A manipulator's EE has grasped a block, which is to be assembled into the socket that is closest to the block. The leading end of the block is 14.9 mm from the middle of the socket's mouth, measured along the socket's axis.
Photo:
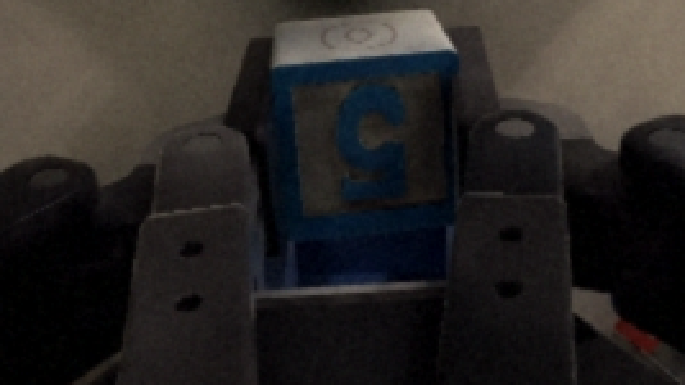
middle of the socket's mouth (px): [370, 255]
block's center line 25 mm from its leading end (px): [359, 61]
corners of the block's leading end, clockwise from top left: [288, 175], [440, 159], [467, 225], [287, 244]
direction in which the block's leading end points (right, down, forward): [0.07, 0.95, 0.30]
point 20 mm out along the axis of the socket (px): [367, 166]
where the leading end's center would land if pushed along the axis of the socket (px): [372, 264]
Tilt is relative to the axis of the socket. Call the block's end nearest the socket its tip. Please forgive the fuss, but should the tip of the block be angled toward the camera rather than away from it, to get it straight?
No
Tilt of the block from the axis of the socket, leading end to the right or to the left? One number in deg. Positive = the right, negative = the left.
3
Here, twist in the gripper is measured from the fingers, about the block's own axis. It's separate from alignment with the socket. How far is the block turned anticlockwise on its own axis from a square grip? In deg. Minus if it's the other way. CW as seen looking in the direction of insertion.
5
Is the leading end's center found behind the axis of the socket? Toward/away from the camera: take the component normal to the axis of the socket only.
no
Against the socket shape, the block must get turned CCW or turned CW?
CW
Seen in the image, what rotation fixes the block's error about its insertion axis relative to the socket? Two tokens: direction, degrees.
clockwise 4
